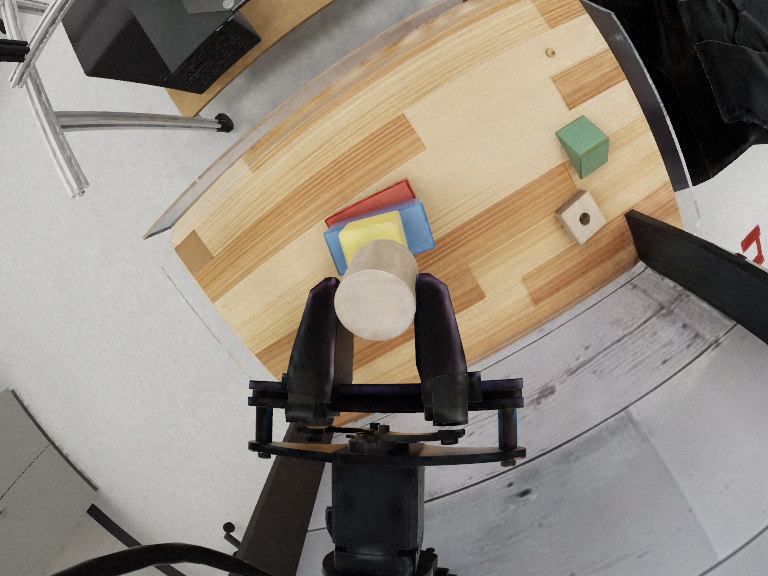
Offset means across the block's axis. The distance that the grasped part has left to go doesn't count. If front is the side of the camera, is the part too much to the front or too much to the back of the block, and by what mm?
Too much to the front, 3 mm.
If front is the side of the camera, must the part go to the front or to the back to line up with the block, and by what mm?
To the back, 3 mm.
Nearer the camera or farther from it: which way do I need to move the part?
Farther from it.
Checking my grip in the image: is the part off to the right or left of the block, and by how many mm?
Right, 7 mm
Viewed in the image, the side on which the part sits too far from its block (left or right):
Right
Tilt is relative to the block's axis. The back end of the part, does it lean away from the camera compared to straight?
Yes
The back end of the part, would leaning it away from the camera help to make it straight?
No
